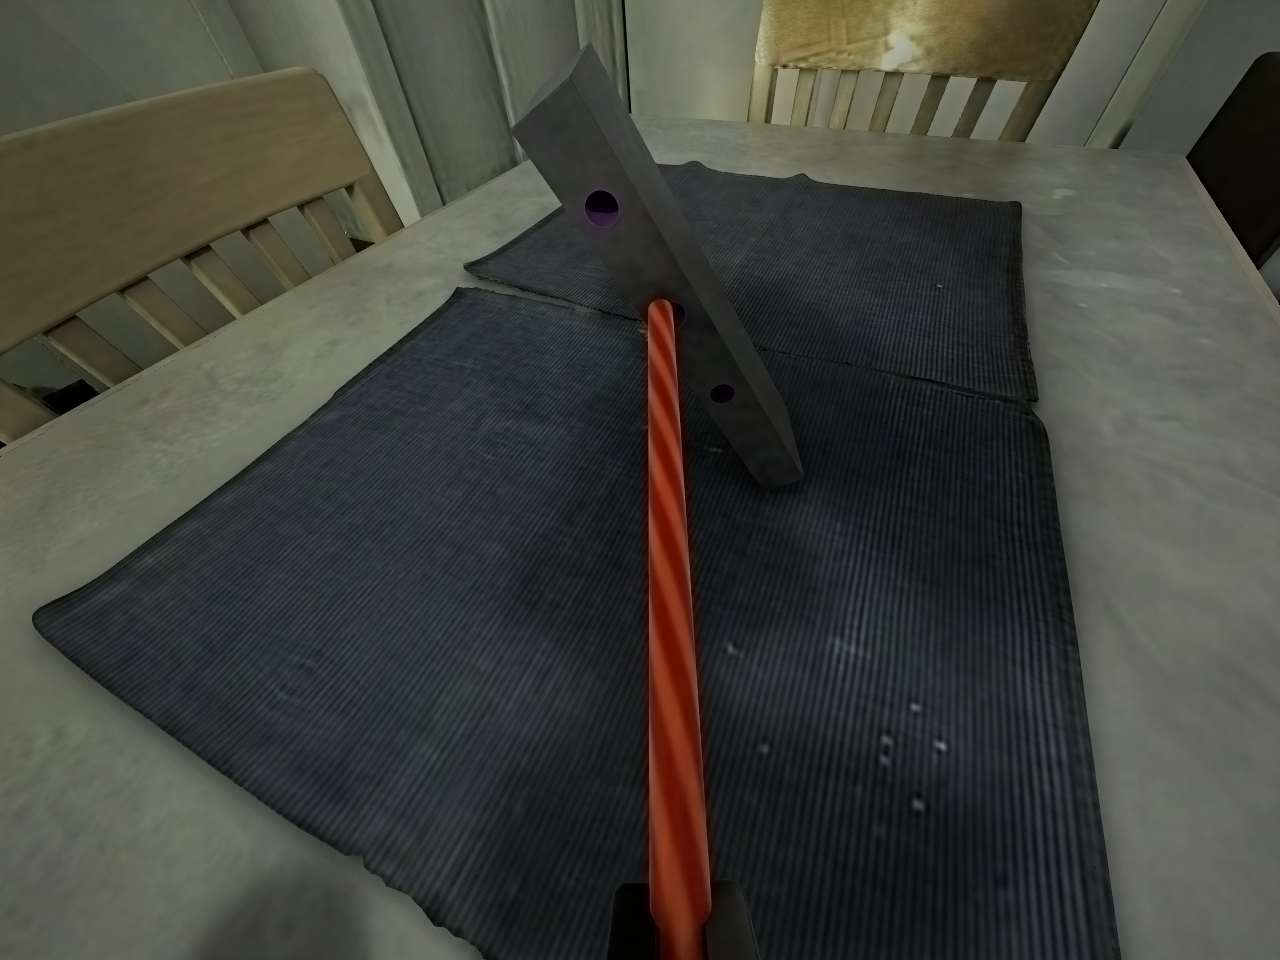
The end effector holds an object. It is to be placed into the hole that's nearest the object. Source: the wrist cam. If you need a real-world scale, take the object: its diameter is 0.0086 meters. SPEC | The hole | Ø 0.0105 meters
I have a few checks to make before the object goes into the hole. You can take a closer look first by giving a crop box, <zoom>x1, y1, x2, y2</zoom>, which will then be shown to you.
<zoom>590, 260, 700, 370</zoom>
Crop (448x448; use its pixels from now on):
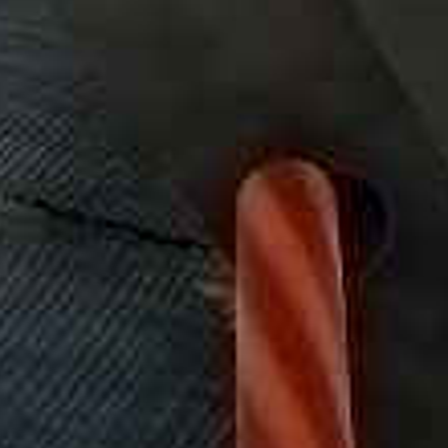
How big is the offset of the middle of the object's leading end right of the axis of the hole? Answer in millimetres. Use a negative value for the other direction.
-4.0
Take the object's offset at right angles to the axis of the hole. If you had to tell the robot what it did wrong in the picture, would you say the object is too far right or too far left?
I'd say it's too far left.
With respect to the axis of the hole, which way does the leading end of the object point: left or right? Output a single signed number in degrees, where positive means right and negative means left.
-1
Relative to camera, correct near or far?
Far
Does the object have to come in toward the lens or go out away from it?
out
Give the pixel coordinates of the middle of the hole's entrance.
(331, 228)
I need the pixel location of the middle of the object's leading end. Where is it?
(286, 202)
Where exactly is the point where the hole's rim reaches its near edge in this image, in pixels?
(331, 174)
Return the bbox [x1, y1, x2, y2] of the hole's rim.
[274, 174, 389, 279]
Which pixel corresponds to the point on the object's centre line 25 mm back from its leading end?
(292, 373)
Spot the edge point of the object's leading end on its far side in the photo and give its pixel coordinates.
(287, 247)
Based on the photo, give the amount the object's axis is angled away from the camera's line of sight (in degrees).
30°
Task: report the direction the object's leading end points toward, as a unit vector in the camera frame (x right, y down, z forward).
[0.01, -0.76, 0.64]
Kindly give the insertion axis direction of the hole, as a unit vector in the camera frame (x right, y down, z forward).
[0.03, -0.77, 0.64]
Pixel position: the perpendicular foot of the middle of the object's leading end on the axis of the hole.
(332, 273)
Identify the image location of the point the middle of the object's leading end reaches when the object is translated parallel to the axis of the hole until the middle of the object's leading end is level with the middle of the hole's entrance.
(287, 158)
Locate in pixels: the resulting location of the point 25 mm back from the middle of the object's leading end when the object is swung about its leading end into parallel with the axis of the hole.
(286, 373)
